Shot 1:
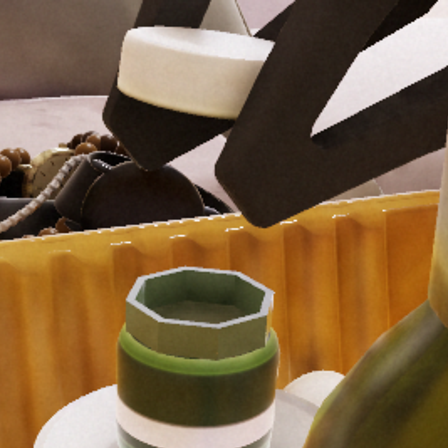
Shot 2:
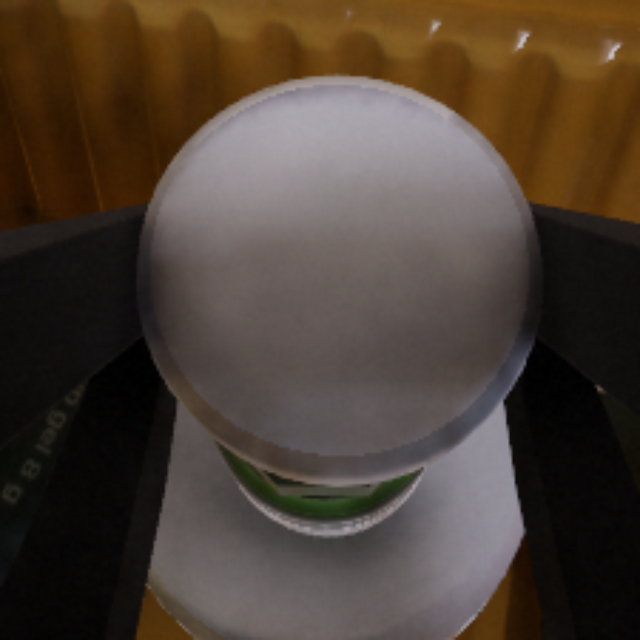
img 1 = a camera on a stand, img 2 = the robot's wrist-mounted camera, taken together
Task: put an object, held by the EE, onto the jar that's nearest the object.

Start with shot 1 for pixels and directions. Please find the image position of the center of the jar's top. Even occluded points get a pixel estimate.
(201, 294)

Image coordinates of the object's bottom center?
(212, 100)

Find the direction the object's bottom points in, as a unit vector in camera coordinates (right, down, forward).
[-0.13, 0.93, 0.36]

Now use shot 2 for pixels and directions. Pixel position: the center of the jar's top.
(324, 375)

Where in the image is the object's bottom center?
(337, 286)

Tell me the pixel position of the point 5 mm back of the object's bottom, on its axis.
(337, 270)

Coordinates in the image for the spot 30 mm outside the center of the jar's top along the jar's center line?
(316, 279)

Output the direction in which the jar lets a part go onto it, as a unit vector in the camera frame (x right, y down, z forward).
[0.04, 0.51, 0.86]

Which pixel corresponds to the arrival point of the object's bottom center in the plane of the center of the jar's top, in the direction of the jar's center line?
(340, 395)

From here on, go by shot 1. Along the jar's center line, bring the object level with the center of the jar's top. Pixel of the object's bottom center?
(205, 288)

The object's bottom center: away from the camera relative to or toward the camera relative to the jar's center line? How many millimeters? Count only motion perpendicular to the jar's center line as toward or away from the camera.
Away, 2.9 mm

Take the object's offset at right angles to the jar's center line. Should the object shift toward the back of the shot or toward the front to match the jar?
Toward the front

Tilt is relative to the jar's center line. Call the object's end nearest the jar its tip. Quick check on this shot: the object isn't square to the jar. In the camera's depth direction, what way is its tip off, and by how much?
Toward the camera, 4°

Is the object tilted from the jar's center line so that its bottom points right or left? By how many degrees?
Left, 5°

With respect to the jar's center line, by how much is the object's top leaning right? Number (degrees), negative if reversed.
5
